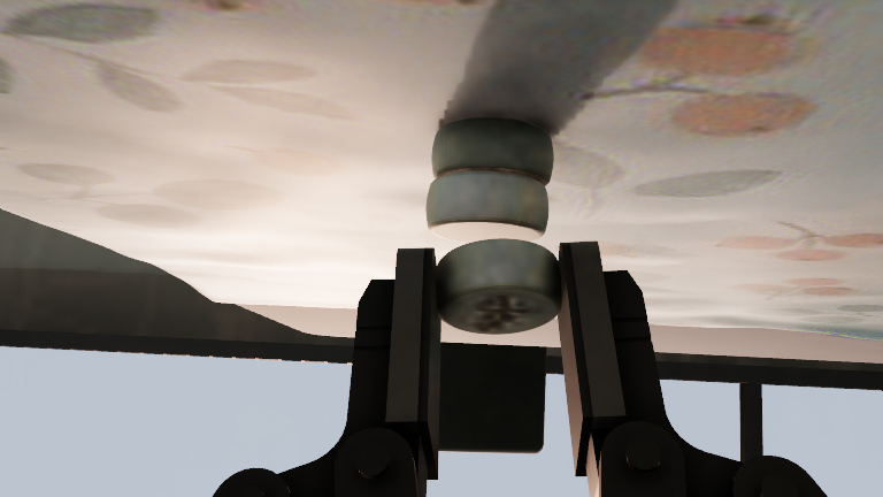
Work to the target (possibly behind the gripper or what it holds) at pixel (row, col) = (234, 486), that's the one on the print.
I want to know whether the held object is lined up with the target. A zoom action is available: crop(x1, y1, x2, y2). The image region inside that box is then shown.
crop(380, 170, 620, 410)
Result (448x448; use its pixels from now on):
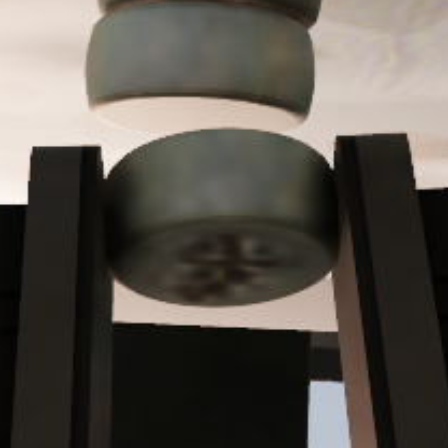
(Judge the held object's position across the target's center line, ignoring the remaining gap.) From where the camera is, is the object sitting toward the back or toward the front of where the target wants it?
front
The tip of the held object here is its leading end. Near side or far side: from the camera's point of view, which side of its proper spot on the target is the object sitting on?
Near side
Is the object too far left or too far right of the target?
right
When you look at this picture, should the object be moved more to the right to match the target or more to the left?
left
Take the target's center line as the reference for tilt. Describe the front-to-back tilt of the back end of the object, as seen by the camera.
Leaning toward the camera
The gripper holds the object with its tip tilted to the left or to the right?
The tip is tilted to the left.
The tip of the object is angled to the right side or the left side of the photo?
It is angled to the left side.
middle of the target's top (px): (197,119)
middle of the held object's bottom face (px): (218,178)
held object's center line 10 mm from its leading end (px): (222,266)
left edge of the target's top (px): (86,114)
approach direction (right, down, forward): [0.05, -0.98, 0.19]
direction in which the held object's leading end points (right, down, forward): [-0.02, -0.88, 0.47]
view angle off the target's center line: 78 deg
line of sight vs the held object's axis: 63 deg
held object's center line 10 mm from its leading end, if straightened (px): (214,274)
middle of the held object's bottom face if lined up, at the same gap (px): (194,184)
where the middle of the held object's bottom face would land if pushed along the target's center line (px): (220,110)
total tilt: 18 deg
